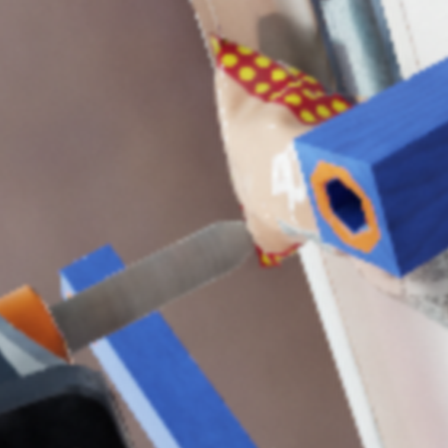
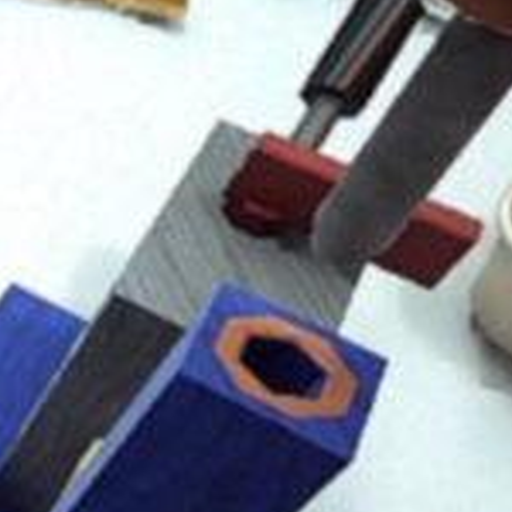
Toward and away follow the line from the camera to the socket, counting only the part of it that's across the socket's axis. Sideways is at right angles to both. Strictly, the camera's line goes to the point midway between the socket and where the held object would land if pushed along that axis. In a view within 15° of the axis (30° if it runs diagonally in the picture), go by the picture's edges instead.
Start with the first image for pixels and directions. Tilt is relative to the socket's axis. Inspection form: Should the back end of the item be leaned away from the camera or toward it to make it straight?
The back end should be leaned 2° toward the camera.
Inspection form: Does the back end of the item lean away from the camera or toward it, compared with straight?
The back end leans 2° away from the camera.
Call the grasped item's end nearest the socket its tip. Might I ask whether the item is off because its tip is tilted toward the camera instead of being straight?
Yes
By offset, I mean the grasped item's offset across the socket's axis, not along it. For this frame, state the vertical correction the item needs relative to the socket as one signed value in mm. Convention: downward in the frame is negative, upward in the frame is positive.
-4.8 mm
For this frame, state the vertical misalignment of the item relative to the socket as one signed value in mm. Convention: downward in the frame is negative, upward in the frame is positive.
+4.8 mm
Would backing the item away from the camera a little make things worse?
Yes
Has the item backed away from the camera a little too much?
Yes
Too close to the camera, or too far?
Too far.
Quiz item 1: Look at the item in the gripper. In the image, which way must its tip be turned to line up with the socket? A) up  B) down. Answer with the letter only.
A
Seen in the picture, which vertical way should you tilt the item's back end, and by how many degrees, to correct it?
Down, 2°
